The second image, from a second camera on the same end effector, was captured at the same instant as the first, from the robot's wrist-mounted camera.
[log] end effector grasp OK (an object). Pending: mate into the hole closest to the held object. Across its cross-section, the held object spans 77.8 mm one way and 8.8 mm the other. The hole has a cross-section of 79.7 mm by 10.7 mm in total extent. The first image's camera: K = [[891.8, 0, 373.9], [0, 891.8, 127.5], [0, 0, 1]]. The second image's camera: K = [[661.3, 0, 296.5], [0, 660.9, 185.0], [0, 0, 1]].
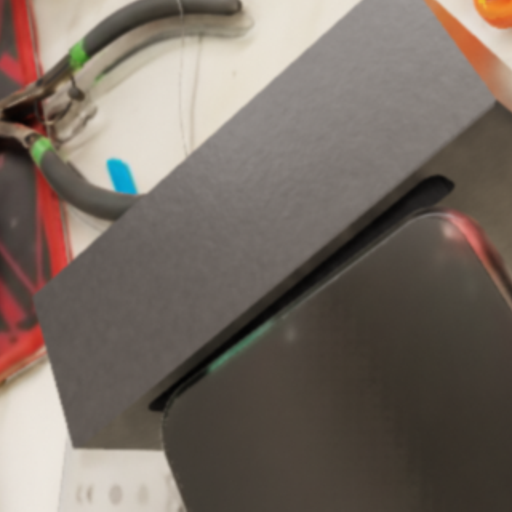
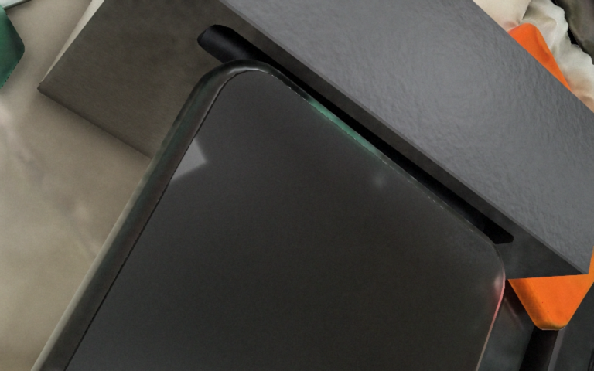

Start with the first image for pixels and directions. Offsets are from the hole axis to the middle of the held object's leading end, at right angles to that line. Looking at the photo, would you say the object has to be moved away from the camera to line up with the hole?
Yes
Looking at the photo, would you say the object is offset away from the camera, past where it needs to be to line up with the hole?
No
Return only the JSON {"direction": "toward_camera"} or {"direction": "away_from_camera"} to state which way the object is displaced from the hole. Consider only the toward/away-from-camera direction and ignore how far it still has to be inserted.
{"direction": "toward_camera"}
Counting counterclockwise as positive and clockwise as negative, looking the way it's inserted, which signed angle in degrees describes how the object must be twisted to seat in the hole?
2°
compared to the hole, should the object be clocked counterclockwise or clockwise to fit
counterclockwise
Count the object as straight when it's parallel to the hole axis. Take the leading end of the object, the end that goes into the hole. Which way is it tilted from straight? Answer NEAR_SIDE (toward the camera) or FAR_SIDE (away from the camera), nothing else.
NEAR_SIDE
